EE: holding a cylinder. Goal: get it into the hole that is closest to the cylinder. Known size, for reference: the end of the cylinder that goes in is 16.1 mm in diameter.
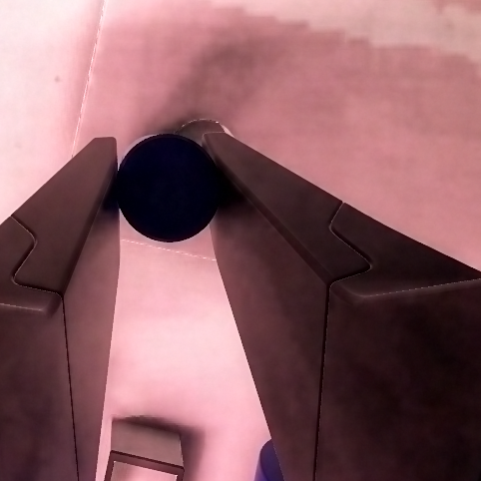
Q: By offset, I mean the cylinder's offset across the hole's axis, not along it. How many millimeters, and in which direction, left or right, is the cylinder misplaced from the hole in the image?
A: 12.2 mm, left
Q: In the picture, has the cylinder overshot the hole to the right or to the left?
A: It has overshot to the left.
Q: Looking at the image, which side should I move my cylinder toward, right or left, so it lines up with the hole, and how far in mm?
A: Right, 12.2 mm
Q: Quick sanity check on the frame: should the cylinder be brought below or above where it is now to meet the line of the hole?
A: Above
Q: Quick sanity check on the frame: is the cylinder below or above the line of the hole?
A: Below
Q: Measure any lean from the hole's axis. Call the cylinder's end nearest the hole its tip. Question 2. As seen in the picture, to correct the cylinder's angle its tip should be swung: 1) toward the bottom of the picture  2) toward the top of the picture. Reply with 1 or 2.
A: 2
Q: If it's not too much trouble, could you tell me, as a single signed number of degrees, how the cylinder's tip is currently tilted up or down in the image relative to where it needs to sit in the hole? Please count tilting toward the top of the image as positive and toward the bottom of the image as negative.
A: -8°
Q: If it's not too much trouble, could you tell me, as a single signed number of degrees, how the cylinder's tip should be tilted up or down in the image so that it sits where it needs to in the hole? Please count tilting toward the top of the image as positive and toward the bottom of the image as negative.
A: +8°
